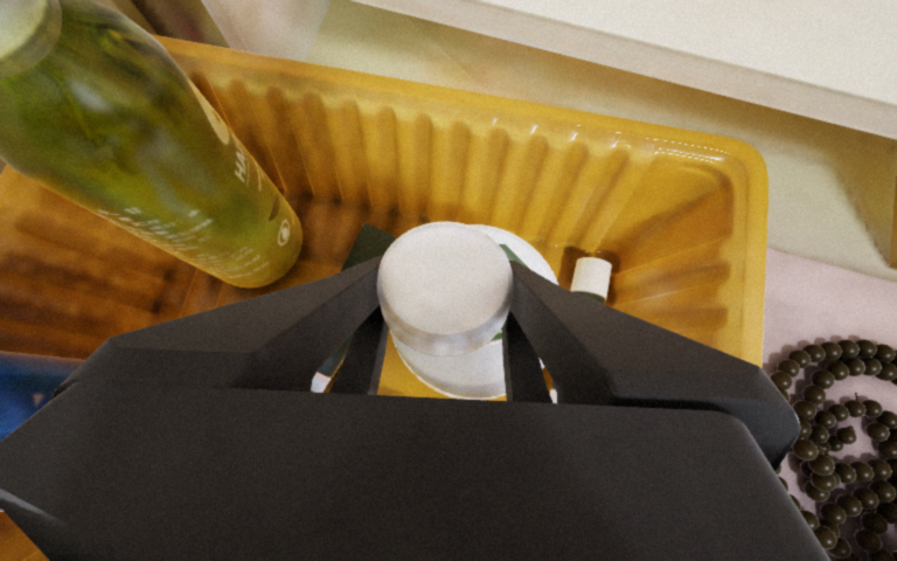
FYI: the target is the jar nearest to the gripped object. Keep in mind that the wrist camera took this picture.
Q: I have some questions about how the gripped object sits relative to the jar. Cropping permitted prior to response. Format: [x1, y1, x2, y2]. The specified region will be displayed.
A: [290, 160, 580, 450]
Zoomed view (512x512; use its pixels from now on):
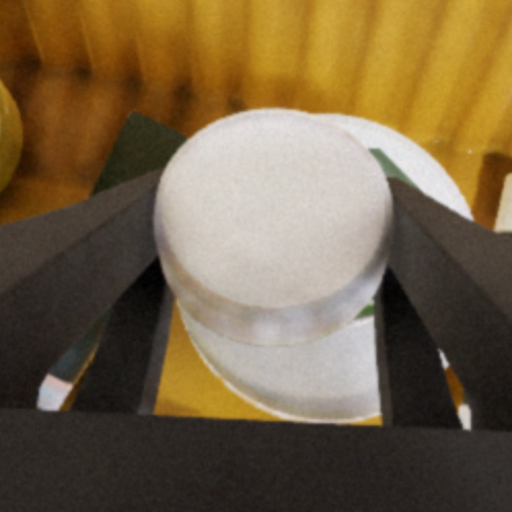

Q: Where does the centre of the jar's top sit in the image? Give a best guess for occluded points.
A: (347, 221)

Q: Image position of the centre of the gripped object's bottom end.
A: (273, 238)

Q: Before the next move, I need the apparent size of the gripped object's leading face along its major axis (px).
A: 229 px

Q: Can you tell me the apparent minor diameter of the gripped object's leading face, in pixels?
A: 202 px

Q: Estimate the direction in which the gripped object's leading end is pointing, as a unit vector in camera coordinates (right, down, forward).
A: [-0.01, 0.51, 0.86]

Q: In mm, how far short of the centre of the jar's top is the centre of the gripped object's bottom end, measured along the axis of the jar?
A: 15.3 mm

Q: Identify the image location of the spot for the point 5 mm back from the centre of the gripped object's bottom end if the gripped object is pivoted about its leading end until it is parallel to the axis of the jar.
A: (273, 229)

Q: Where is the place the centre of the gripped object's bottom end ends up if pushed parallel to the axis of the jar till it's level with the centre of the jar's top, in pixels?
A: (274, 261)

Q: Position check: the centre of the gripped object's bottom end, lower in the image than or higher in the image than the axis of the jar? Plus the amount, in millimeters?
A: lower, 6.4 mm

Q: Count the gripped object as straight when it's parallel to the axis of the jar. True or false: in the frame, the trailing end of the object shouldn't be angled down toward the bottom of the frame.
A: False

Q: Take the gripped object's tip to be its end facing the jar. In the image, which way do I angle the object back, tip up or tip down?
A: Tip up

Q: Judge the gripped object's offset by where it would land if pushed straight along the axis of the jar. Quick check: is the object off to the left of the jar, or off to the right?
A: It's off to the left.

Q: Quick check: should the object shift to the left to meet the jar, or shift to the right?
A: It should shift to the right.
